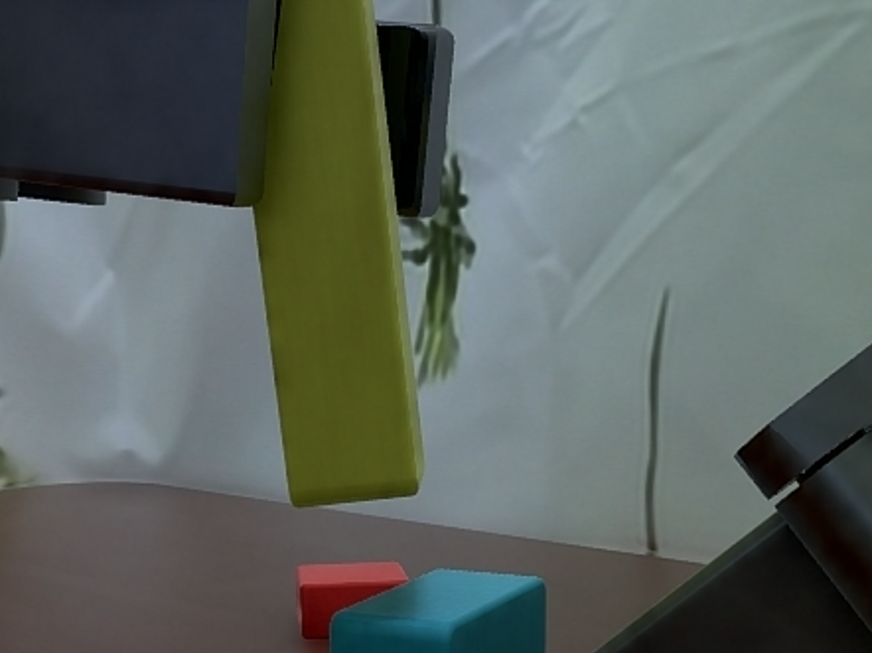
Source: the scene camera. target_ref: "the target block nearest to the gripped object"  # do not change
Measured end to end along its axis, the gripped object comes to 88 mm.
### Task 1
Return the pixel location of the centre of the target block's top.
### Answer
(444, 592)
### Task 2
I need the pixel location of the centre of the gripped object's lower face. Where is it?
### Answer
(363, 490)
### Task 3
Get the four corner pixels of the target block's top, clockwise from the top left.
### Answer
(326, 612), (437, 566), (548, 574), (452, 623)
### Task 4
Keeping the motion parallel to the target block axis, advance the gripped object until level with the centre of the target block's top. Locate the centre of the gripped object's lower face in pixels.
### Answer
(366, 593)
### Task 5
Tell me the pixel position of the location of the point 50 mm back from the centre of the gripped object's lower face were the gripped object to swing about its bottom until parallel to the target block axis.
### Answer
(352, 15)
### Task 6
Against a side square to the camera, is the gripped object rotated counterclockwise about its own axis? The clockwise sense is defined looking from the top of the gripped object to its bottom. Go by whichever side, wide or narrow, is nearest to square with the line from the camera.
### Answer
no
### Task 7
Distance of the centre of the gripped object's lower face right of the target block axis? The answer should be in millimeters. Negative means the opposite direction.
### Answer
-8.7
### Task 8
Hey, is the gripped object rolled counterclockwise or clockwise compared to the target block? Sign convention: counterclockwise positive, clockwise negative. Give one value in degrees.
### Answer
23.9
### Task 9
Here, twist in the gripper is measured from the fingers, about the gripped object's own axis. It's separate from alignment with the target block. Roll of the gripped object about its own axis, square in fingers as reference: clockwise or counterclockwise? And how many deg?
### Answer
counterclockwise, 25.3 degrees
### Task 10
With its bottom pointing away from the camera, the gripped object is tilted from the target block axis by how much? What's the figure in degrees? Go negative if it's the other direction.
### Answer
-2.1
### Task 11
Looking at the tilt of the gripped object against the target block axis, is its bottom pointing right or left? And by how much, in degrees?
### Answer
right, 5.4 degrees
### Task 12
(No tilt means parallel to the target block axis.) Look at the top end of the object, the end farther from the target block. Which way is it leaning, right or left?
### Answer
Left
